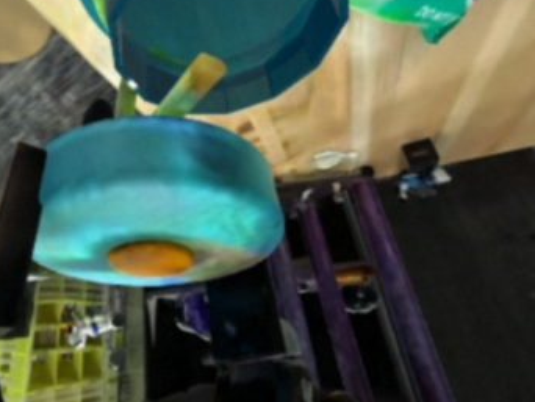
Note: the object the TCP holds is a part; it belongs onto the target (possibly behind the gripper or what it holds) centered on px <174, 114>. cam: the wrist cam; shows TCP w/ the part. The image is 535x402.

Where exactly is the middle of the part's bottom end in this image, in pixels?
(150, 197)
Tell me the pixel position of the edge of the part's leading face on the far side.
(156, 242)
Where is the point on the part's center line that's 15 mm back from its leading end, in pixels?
(151, 245)
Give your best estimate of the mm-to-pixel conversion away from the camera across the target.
1.8
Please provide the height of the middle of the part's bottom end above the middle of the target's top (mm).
29 mm
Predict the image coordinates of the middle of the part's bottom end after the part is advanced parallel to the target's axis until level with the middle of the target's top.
(148, 117)
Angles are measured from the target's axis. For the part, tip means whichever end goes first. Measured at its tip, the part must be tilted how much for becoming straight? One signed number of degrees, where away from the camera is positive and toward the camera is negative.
-8°
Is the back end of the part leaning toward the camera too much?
Yes
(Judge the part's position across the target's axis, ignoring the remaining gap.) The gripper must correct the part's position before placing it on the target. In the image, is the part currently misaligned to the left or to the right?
To the left
